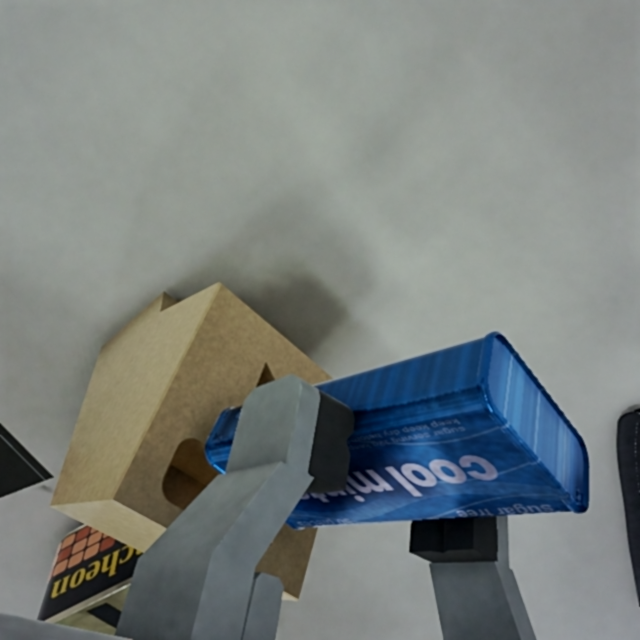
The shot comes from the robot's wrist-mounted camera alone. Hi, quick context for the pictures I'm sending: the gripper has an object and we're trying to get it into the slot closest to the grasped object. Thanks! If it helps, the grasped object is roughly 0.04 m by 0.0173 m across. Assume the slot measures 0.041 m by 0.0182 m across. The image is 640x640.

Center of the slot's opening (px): (227, 496)
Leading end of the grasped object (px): (264, 469)
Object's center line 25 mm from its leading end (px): (331, 458)
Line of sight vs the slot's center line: 37°
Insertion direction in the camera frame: [-0.71, 0.26, 0.65]
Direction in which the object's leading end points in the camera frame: [-0.72, 0.28, 0.64]
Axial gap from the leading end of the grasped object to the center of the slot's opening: 13 mm
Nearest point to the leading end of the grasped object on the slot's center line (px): (257, 493)
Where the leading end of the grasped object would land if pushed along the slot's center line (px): (234, 473)
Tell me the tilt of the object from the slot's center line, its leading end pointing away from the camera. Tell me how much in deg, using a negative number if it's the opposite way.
-1
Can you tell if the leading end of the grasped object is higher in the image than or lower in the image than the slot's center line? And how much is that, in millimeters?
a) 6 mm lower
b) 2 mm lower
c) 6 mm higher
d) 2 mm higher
c
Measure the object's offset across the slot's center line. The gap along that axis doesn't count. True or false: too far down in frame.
False
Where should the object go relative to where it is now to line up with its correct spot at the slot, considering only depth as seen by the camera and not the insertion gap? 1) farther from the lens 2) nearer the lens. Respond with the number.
2
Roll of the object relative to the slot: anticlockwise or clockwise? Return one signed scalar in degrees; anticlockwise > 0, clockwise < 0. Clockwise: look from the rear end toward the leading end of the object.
-5
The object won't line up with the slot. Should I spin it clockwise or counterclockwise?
Spin it 5° counterclockwise.
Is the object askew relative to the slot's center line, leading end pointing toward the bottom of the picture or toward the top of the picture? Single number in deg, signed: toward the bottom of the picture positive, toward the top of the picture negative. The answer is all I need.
1
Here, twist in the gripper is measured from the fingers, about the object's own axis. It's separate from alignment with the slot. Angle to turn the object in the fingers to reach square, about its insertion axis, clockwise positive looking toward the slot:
-13°
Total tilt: 1°
